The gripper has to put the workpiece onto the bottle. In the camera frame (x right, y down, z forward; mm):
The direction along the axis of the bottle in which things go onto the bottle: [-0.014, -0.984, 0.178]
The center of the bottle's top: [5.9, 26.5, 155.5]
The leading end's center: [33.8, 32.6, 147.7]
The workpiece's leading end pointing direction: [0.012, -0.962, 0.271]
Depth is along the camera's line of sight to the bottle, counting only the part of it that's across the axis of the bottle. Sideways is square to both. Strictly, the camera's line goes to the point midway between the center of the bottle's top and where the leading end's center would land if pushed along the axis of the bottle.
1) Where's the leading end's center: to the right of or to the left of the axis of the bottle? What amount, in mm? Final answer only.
28 mm right
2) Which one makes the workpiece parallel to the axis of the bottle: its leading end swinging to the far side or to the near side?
Near side
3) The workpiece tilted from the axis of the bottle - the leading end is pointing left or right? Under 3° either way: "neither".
neither
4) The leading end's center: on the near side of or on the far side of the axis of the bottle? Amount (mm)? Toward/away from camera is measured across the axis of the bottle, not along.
3 mm to the near side
